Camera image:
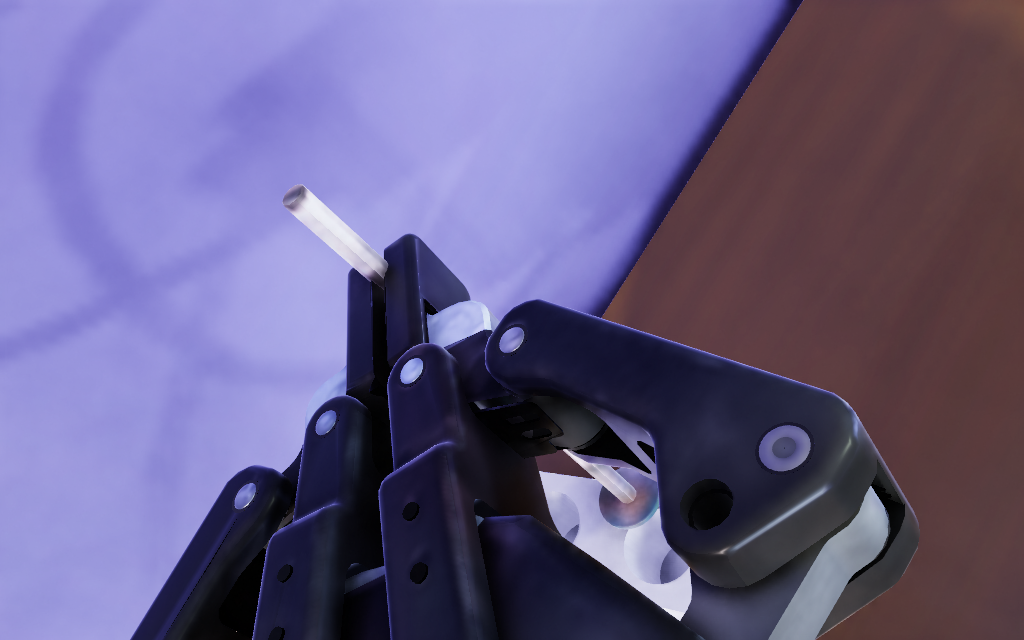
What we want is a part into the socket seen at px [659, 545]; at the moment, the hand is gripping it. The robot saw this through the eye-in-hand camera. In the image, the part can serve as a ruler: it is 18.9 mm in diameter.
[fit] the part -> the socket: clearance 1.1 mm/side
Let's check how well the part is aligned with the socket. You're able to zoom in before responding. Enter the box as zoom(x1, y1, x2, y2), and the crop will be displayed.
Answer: zoom(480, 350, 770, 640)
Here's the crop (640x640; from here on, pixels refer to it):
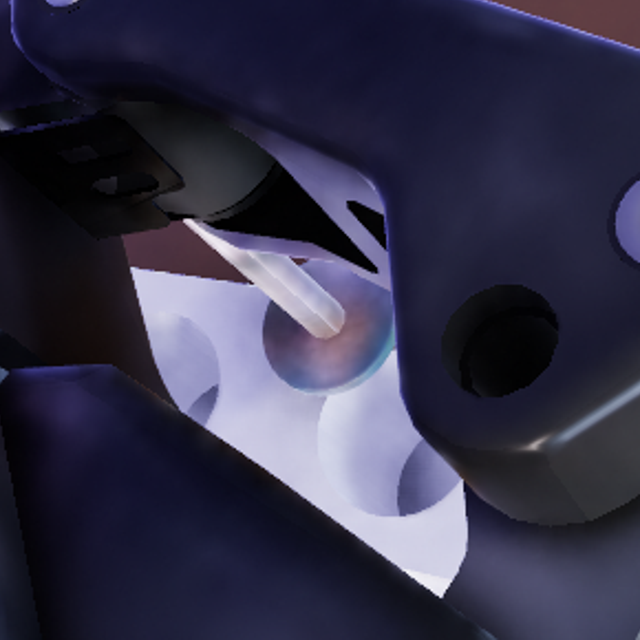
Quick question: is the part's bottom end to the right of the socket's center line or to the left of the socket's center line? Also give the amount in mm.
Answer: left, 4.3 mm
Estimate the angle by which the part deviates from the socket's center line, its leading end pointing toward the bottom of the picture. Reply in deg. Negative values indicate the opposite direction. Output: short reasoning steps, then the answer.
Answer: Leading end at [333, 326]
20 mm back along its center line: [260, 260]
If it were straight, that would be at [269, 269]
The difference has a component of 11.0 px toward the top of the picture
At about 7.72 px/mm, that's 11.0 / 7.72 = 1.4 mm
Its rear end leans asin(1.4 / 20) = 4° that way, so its leading end points toward the bottom of the picture
Answer: 4
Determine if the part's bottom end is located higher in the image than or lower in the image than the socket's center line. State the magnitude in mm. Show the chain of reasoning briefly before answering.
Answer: Leading end at [333, 326], socket at [395, 431]
Gap along the axis ≈ 7.1 mm
Pushed straight in, it lands at [355, 344]
Its miss has a component of 93.4 px toward the top of the picture
Scale that way ≈ 7.56 px/mm
Offset = 93.4 / 7.56 = 12.4 mm
Answer: higher, 12.4 mm
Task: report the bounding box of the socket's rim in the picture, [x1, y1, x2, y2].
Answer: [317, 350, 477, 517]
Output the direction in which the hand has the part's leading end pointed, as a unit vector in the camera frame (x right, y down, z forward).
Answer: [0.54, 0.53, 0.66]
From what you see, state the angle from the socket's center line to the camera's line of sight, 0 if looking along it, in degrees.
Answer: 27°
